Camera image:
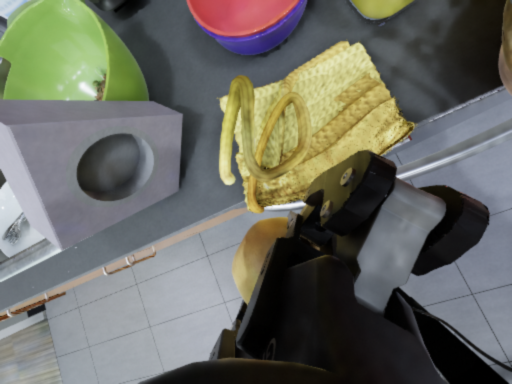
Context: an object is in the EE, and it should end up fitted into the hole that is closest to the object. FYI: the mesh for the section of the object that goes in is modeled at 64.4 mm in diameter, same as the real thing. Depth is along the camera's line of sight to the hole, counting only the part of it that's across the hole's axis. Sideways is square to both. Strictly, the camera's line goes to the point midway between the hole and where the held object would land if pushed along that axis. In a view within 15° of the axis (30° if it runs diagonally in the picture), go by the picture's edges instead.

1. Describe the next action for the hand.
Tilt the object's back end 8° toward the viewer, pivoting on its leading end. Shift the object 3.4 mm toward the top of the picture and 2.3 mm toward the viewer. Then push it straight in.
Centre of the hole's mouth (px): (121, 168)
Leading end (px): (240, 243)
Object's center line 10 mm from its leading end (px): (252, 249)
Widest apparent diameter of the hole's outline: 81 px
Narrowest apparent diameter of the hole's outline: 63 px
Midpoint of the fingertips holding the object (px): (279, 254)
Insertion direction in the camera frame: [-0.87, -0.43, 0.23]
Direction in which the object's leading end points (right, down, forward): [-0.89, -0.45, 0.09]
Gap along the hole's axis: 127.2 mm
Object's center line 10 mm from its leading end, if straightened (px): (252, 250)
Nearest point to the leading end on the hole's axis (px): (242, 238)
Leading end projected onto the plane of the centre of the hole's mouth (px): (121, 173)
